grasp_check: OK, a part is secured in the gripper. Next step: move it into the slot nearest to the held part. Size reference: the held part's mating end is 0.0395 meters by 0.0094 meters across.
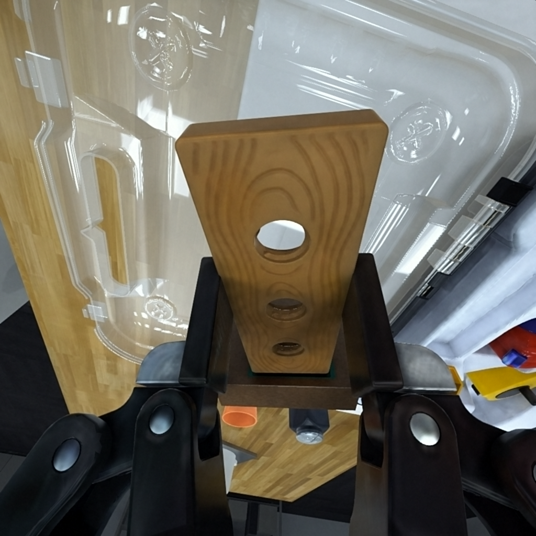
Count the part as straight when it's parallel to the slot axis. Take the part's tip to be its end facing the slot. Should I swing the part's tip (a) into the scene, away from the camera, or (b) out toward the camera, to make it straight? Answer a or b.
b
